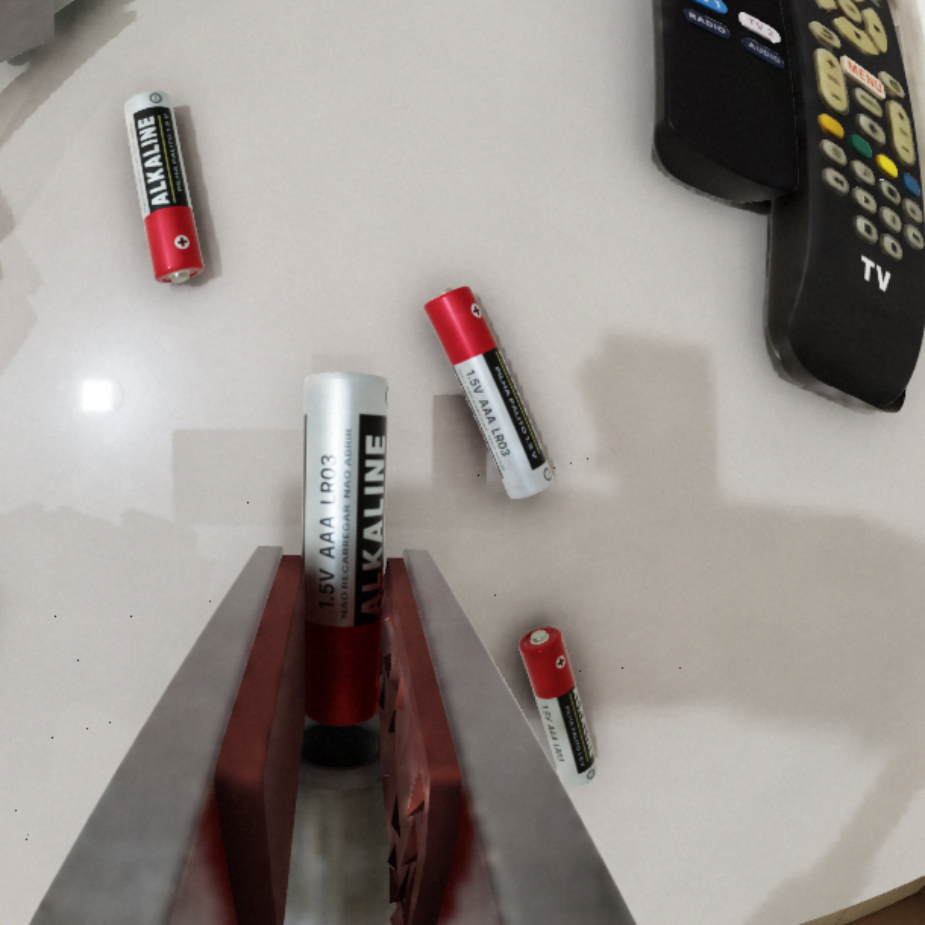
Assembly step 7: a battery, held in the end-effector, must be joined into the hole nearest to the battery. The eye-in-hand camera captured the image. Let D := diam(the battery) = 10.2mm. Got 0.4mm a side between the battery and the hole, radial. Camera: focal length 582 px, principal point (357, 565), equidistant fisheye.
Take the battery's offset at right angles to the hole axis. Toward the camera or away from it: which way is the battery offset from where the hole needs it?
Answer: Away
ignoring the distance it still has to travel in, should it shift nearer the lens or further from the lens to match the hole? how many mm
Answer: nearer the lens, 2.2 mm
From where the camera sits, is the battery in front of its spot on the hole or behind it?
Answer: behind
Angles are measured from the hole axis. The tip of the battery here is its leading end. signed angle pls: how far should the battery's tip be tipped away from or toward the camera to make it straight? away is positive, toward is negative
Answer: +5°
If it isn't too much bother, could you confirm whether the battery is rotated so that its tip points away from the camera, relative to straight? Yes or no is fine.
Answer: No
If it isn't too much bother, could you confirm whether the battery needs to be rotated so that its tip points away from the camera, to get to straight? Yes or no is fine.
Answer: Yes
